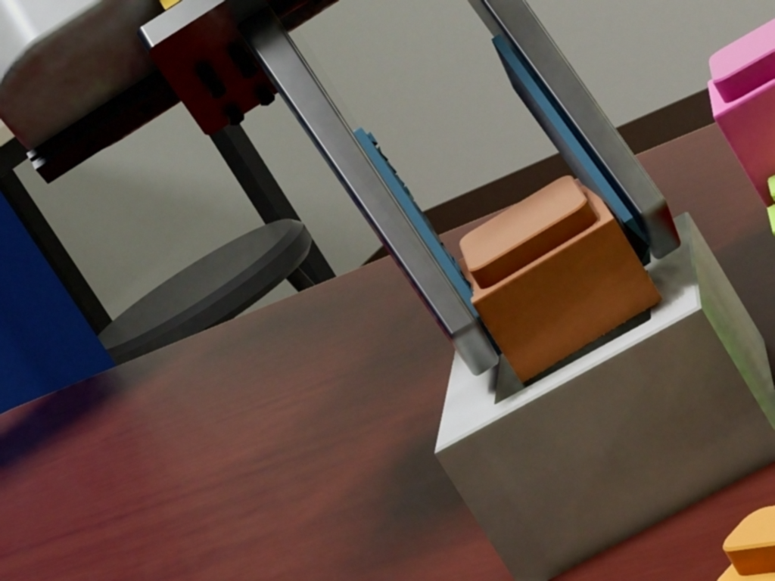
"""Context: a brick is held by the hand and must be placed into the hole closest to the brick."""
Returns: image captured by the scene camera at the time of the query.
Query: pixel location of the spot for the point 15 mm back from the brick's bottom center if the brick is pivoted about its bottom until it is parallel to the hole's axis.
(542, 256)
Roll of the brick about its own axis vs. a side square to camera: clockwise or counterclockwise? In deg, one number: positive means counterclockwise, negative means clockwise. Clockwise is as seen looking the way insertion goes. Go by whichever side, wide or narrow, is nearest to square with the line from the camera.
-1
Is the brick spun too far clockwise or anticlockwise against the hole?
anticlockwise
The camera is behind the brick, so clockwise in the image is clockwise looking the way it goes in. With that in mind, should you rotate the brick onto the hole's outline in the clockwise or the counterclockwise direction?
Rotate it in the clockwise direction.
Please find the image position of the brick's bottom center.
(580, 319)
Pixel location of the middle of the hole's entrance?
(573, 335)
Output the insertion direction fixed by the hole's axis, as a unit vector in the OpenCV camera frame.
[0.52, 0.83, 0.20]
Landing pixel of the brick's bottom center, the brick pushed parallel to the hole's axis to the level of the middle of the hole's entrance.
(585, 327)
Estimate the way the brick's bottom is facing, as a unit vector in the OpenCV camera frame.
[0.52, 0.82, 0.26]
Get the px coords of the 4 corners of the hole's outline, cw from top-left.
(501, 350), (647, 269), (651, 319), (493, 405)
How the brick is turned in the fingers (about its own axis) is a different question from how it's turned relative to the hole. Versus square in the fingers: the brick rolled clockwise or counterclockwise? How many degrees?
clockwise, 5°
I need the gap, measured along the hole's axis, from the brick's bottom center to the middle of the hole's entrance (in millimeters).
2 mm
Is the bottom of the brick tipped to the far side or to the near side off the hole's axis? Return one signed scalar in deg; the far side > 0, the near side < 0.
4
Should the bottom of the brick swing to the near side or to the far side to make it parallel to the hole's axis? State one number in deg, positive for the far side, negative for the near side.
-4
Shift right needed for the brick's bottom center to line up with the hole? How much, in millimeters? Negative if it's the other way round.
-3
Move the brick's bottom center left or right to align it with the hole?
left
